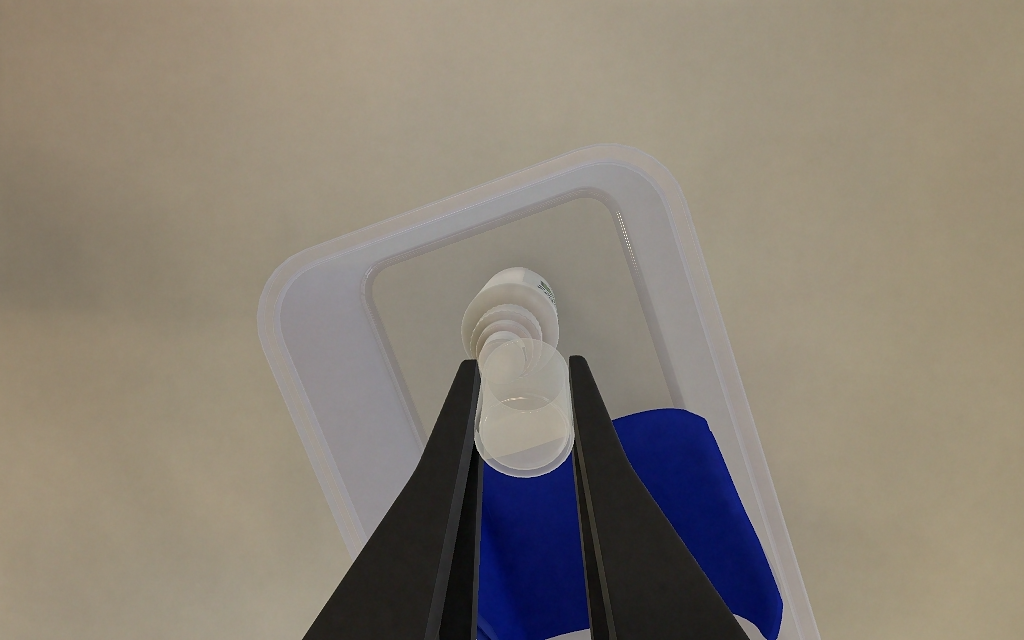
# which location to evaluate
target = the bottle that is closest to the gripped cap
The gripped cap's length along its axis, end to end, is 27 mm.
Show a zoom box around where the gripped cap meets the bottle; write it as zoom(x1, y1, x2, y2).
zoom(420, 280, 630, 490)
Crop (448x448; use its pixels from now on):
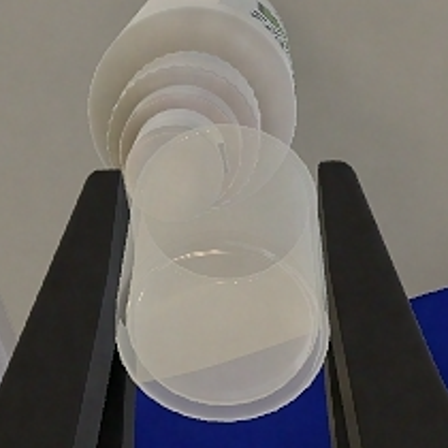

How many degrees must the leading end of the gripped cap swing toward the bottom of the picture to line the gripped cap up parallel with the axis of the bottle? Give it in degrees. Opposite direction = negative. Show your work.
Leading end at [225, 205]
20 mm back along its center line: [222, 299]
If it were straight, that would be at [220, 256]
The difference has a component of 45.2 px toward the bottom of the picture
At about 9.42 px/mm, that's 45.2 / 9.42 = 4.8 mm
Its back end leans asin(4.8 / 20) = 14° that way, so its leading end points toward the top of the picture
So: 14

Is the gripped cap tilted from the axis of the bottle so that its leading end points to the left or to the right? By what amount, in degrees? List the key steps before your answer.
Leading end at [225, 205]
20 mm back along its center line: [222, 299]
If it were straight, that would be at [220, 256]
The difference has a component of 2.9 px to the right
At about 9.8 px/mm, that's 2.9 / 9.8 = 0.3 mm
Its back end leans asin(0.3 / 20) = 1° that way, so its leading end points to the left
So: 1° left

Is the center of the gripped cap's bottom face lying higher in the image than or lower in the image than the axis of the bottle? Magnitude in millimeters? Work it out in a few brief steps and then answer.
Leading end at [225, 205], bottle at [173, 175]
Gap along the axis ≈ 24.7 mm
Pushed straight on, it lands at [230, 158]
Its miss has a component of 18.2 px toward the top of the picture
Scale that way ≈ 7.18 px/mm
Offset = 18.2 / 7.18 = 2.5 mm
So: 2.5 mm higher

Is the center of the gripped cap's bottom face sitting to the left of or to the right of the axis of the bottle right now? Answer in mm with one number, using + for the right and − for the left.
7.7

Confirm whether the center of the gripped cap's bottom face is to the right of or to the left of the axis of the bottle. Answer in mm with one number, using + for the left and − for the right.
-7.7

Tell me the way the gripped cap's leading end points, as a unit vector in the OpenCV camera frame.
[0.03, -0.40, 0.92]
